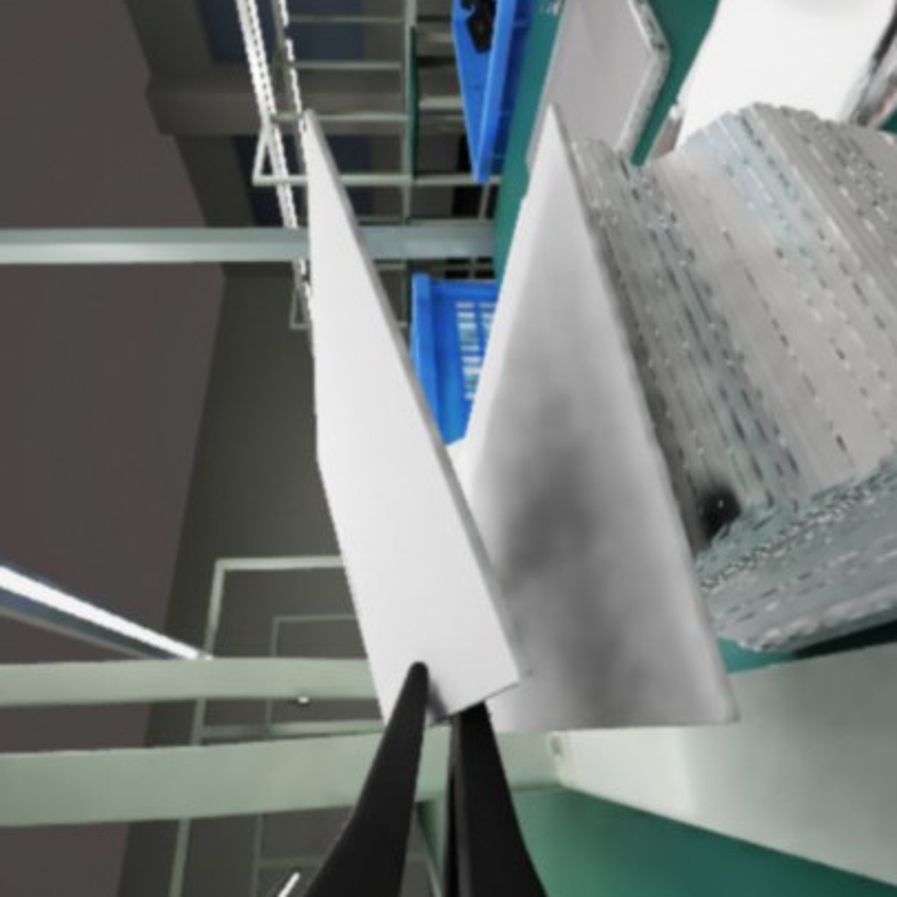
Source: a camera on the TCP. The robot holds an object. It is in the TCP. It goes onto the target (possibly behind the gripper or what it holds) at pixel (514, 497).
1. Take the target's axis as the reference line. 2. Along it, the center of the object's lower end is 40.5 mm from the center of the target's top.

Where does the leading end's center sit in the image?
(364, 502)
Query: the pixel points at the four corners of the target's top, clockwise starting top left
(549, 98), (725, 729), (493, 734), (465, 443)
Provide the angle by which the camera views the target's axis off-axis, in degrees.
77°
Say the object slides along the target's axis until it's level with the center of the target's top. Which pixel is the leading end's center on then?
(513, 499)
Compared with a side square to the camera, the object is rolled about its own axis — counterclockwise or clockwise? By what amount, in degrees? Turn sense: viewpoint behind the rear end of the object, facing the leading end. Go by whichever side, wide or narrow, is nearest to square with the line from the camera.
Counterclockwise, 22°
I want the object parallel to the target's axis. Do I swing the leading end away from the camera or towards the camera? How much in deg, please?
Towards, 11°
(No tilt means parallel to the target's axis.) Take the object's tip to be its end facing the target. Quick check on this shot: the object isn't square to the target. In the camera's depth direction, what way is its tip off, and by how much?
Away from the camera, 11°
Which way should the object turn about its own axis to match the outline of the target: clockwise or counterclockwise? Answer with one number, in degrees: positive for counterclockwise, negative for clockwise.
-2
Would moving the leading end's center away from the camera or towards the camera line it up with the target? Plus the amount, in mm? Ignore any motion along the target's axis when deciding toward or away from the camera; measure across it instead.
Unclear from this view: probably between 6.0 mm towards and 6.0 mm away. I'd look again from closer, or from another side.
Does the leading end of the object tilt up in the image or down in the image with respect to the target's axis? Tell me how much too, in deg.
Up, 12°
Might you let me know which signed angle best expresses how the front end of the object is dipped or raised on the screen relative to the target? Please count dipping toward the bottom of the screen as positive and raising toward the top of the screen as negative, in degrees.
-12°
